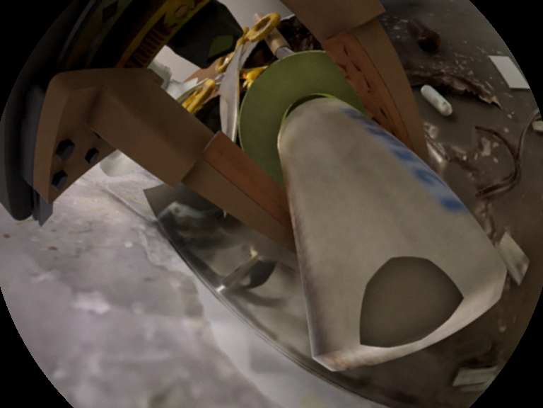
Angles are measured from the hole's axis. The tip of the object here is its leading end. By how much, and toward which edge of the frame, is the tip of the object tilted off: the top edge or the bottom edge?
10.8° toward the top edge
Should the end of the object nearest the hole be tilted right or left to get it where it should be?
right
